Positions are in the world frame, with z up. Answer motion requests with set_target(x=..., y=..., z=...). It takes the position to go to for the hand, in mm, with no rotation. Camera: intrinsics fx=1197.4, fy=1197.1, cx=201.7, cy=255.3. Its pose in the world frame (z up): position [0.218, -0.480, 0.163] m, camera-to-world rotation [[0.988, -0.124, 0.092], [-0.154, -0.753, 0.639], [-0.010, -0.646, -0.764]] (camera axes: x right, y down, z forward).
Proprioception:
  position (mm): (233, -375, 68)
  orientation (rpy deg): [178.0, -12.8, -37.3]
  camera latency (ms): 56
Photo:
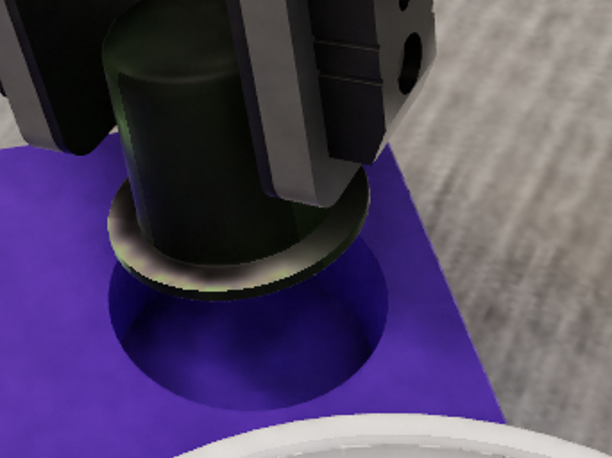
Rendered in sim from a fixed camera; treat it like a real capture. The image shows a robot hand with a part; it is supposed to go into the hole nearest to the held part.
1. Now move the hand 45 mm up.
set_target(x=233, y=-375, z=113)

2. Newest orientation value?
[178.0, -12.8, -37.3]
